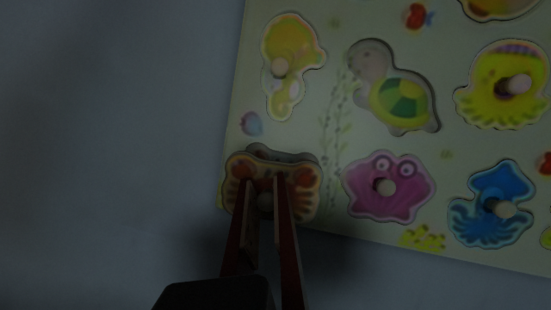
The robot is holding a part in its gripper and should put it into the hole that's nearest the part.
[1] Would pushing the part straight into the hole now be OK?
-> Not yet. Swing the part's rear end 3 deg to the left and 16 deg toward the top of the picture, pivoting on its leading end. Twist it 3 deg clockwise, as seen from its rear end. Move the part 1.0 mm to the right. Then guide it straight in.

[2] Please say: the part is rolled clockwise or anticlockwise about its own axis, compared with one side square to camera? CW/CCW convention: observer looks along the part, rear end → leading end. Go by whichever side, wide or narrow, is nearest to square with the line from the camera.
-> Clockwise
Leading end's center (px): (271, 188)
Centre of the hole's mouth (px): (277, 176)
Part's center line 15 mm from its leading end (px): (270, 202)
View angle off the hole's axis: 14 deg
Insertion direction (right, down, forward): [0.10, -0.13, 0.99]

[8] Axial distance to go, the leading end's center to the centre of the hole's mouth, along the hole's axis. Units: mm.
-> Hard to tell when looking along the axis: about 28 to 46 mm. A look from the side would settle it.
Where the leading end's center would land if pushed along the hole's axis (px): (276, 176)
